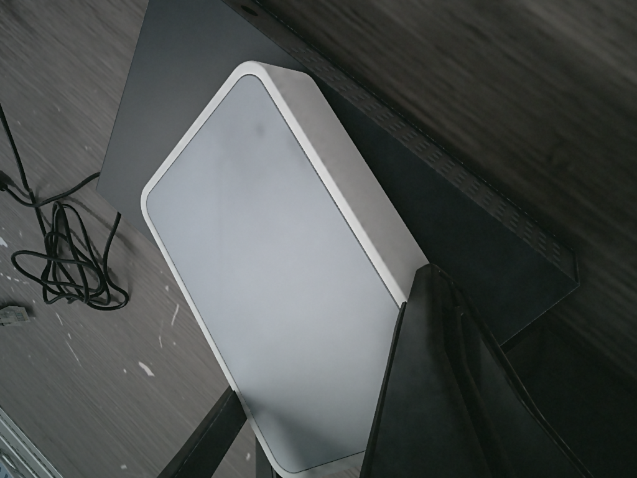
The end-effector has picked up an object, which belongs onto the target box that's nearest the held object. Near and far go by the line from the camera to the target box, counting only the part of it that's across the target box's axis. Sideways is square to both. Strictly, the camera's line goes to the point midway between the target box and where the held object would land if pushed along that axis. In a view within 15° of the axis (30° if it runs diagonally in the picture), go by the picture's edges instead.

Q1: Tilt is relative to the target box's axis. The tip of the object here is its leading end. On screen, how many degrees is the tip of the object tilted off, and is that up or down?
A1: 12°, down

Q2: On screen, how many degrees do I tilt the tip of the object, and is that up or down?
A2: 12°, up

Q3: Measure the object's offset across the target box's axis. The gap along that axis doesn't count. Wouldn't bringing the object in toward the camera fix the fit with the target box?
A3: No

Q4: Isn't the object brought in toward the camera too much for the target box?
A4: Yes

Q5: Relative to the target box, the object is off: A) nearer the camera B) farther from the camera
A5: A

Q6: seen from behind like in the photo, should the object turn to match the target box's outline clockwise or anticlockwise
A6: anticlockwise

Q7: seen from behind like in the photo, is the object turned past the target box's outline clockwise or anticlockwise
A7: clockwise

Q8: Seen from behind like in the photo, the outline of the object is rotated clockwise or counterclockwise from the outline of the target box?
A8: clockwise

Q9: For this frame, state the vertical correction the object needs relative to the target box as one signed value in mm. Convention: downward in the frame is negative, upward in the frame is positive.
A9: +19 mm

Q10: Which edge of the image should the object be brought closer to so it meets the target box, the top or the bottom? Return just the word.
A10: top
